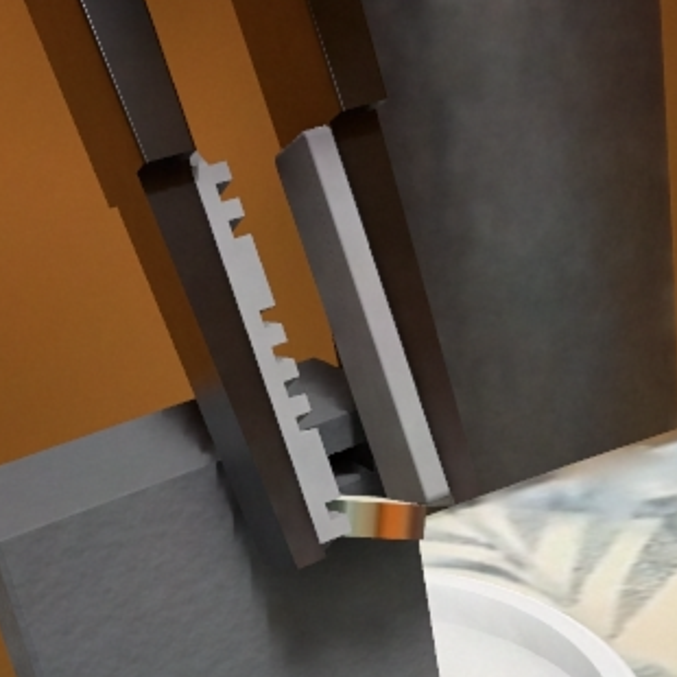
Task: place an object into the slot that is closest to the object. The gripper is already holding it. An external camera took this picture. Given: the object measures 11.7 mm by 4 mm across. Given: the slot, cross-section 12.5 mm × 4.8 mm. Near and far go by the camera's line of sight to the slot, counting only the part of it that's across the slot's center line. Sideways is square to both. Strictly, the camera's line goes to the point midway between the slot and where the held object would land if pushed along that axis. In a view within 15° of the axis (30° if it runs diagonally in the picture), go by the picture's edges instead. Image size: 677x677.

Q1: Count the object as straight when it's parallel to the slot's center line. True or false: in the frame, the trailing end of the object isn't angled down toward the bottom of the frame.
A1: True

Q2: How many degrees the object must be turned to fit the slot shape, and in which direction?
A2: 22.6° counterclockwise

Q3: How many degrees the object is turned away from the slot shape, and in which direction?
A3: 22.6° clockwise

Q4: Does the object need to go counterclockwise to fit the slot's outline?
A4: Yes

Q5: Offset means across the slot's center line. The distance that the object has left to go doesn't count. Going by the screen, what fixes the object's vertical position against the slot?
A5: Bring it higher

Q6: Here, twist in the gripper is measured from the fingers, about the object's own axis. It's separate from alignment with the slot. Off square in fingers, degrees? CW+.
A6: +23.3°

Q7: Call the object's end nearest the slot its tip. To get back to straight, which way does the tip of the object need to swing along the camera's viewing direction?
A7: Toward the camera
